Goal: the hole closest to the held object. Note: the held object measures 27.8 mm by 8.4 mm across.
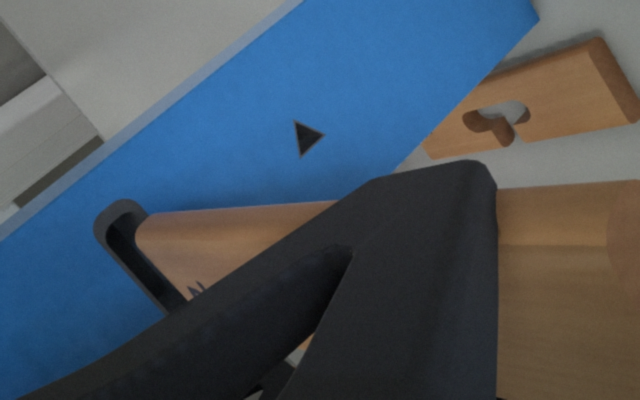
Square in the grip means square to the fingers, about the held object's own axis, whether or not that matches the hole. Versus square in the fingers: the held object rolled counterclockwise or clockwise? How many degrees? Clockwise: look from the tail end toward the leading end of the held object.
1 degree counterclockwise
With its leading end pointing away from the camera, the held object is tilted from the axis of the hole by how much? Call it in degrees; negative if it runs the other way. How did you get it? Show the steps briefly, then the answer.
Leading end at (191, 272)
50 mm back along its center line: (355, 289)
If it were straight, that would be at (317, 301)
The difference has a component of 36.4 px away from the camera
At about 6.52 px/mm, that's 36.4 / 6.52 = 5.6 mm
Its tail end leans asin(5.6 / 50) = 6° that way, so its leading end points toward the camera
Answer: -6
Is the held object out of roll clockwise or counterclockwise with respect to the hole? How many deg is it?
2 degrees counterclockwise
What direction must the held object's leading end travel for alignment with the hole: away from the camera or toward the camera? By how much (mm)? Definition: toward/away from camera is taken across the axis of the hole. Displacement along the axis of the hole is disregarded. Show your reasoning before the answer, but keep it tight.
Leading end at (191, 272), hole at (161, 270)
Gap along the axis ≈ 12.0 mm
Pushed straight in, it lands at (172, 268)
Its miss has a component of 10.1 px away from the camera
Scale that way ≈ 4.65 px/mm
Offset = 10.1 / 4.65 = 2.2 mm
Answer: 2.2 mm toward
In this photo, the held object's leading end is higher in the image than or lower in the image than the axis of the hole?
higher
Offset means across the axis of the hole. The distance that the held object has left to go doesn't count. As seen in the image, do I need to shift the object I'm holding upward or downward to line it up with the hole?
downward
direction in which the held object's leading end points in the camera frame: [-0.60, 0.04, 0.80]
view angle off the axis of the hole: 17 degrees
